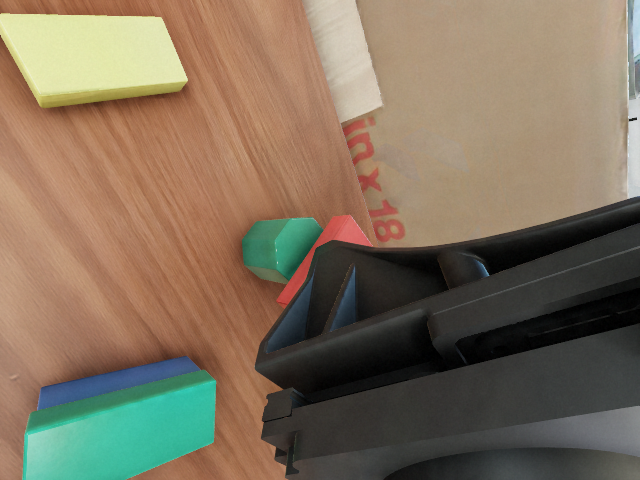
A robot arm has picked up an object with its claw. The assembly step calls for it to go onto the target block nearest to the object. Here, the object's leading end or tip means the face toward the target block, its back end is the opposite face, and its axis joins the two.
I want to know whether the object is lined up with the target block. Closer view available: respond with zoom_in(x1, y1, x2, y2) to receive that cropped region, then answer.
zoom_in(240, 160, 420, 340)
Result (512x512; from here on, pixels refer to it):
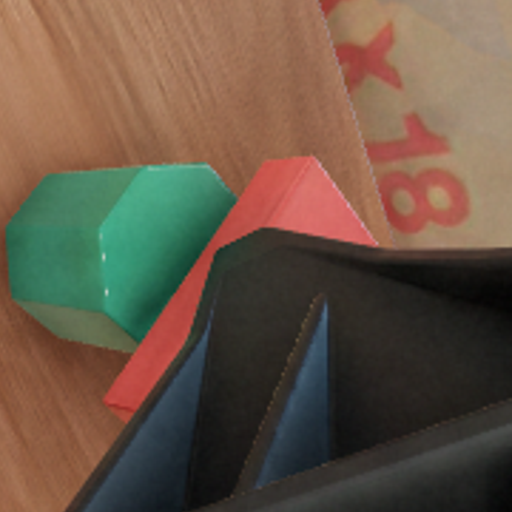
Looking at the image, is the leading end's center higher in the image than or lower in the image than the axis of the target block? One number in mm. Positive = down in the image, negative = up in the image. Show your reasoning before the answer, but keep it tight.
Leading end at (229, 315), target block at (183, 258)
Gap along the axis ≈ 4.5 mm
Pushed straight on, it lands at (215, 313)
Its miss has a component of 51.4 px down in the image
Scale that way ≈ 4.96 px/mm
Offset = 51.4 / 4.96 = 10.4 mm
Answer: 10.4
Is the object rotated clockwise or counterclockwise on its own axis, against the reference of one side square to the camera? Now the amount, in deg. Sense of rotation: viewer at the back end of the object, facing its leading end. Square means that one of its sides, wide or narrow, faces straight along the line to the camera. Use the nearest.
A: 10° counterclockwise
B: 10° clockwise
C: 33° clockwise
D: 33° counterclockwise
C
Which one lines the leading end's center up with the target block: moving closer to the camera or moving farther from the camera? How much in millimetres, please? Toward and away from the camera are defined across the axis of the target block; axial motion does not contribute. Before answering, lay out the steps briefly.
Leading end at (229, 315), target block at (183, 258)
Gap along the axis ≈ 4.5 mm
Pushed straight on, it lands at (215, 313)
Its miss has a component of 37.4 px farther from the camera
Scale that way ≈ 3.85 px/mm
Offset = 37.4 / 3.85 = 9.7 mm
Answer: 9.7 mm closer
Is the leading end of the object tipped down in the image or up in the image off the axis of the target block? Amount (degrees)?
1° down
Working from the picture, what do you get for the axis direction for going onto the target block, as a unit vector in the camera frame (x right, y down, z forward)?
[-0.65, -0.01, 0.76]
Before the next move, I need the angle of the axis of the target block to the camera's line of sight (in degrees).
38
